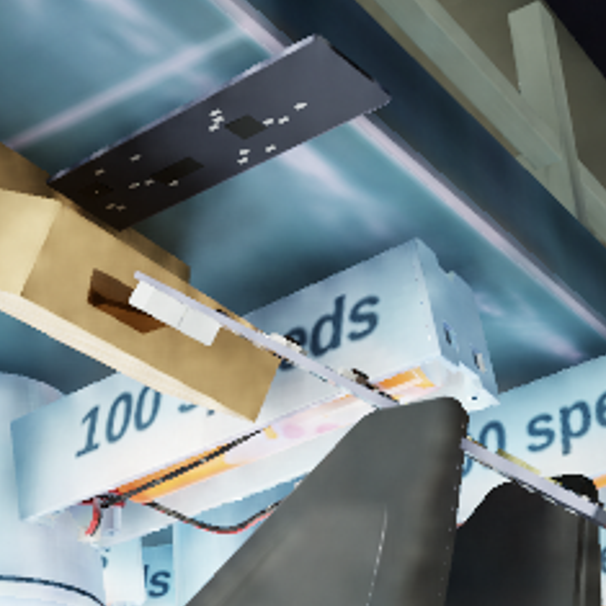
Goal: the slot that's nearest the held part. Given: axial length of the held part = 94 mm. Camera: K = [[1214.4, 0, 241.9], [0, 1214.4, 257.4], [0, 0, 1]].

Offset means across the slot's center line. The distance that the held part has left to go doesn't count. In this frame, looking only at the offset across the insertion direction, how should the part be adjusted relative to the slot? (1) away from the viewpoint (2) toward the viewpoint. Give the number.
2
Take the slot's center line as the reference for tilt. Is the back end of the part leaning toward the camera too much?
Yes
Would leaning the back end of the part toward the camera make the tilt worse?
Yes
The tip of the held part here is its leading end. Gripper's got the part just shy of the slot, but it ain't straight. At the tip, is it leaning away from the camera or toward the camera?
Away
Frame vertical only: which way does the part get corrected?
Toward the bottom
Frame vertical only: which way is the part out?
Toward the top
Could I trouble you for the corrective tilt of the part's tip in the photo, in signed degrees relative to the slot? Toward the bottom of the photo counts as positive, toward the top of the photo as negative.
+6.9°
